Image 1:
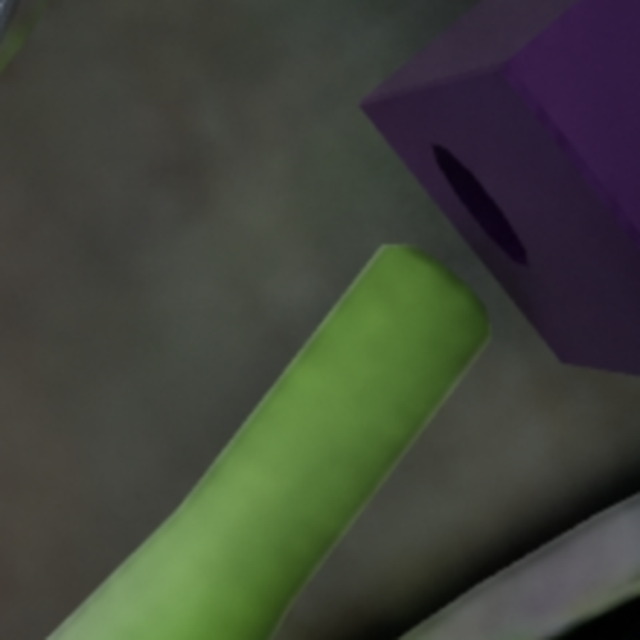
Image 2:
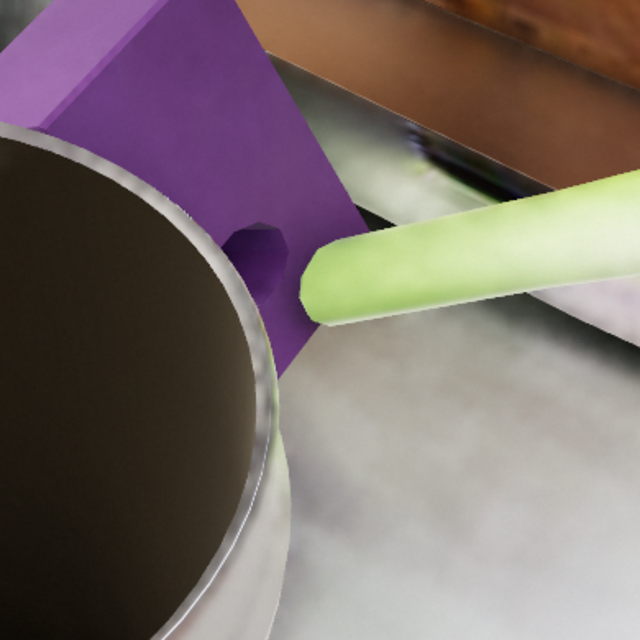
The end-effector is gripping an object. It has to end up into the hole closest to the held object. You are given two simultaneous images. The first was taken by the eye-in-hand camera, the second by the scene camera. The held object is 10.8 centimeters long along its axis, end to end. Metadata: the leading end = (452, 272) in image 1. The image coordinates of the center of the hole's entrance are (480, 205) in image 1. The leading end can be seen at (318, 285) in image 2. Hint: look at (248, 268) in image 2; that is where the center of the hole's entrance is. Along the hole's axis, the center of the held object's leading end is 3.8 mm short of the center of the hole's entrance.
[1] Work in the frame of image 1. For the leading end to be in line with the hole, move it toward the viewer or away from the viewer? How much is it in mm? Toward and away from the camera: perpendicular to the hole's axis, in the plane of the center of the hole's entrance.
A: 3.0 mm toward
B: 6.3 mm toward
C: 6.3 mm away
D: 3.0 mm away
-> B
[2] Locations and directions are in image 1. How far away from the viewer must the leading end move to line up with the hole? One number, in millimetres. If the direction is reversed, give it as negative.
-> -6.3
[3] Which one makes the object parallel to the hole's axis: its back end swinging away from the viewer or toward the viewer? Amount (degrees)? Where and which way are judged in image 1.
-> 1° away
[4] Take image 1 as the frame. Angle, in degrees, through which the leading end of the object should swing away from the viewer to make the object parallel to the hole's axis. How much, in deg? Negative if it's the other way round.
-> -1
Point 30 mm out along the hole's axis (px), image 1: (180, 460)
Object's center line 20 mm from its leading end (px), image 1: (298, 473)
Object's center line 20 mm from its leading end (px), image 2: (480, 253)
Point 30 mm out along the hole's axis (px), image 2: (478, 272)
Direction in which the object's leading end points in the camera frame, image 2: [-0.73, 0.12, 0.68]
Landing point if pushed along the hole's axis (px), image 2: (292, 284)
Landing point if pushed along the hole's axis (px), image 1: (487, 242)
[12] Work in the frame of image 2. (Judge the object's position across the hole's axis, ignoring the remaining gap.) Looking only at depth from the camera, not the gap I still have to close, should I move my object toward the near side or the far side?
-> Toward the near side.
